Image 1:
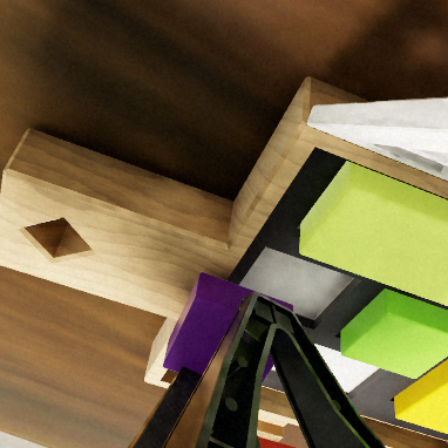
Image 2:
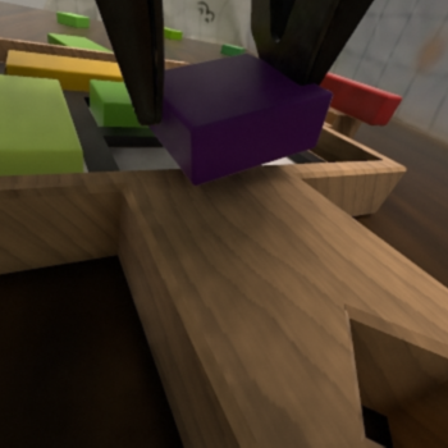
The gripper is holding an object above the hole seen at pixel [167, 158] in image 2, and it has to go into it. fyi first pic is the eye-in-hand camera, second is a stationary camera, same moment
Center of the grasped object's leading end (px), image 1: (229, 322)
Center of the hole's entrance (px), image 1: (291, 291)
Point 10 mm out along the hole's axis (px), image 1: (289, 320)
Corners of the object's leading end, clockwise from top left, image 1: (200, 270), (294, 303), (255, 369), (168, 339)
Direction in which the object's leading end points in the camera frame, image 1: [0.06, -0.52, 0.85]
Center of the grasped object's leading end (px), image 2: (223, 135)
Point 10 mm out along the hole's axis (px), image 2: (173, 122)
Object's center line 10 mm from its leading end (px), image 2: (226, 88)
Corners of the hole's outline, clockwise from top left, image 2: (102, 135), (191, 136), (239, 182), (129, 190)
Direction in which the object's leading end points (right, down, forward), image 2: [0.05, 0.70, 0.71]
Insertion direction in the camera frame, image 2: [-0.18, 0.79, 0.59]
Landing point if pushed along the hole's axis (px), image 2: (208, 187)
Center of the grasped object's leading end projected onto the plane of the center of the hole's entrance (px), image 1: (235, 283)
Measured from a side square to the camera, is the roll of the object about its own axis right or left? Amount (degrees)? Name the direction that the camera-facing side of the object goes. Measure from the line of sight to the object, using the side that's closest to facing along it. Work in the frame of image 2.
Right, 31°
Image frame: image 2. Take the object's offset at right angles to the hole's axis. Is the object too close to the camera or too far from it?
Too close
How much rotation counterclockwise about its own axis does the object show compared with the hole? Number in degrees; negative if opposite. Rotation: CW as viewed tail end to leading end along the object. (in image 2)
1
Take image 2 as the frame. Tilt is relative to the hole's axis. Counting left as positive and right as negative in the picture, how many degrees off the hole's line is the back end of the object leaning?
12°
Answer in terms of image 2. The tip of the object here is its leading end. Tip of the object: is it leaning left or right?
Right.
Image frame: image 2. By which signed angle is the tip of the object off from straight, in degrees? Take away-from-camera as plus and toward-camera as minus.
+10°
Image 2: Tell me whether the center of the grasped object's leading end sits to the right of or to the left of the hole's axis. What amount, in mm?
Right, 12.2 mm
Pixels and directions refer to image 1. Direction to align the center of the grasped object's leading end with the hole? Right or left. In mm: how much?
Right, 16.7 mm
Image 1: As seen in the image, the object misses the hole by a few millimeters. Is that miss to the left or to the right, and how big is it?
To the left, 16.7 mm
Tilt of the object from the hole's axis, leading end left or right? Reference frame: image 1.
Left
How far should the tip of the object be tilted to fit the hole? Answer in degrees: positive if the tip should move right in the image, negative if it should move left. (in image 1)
+3°
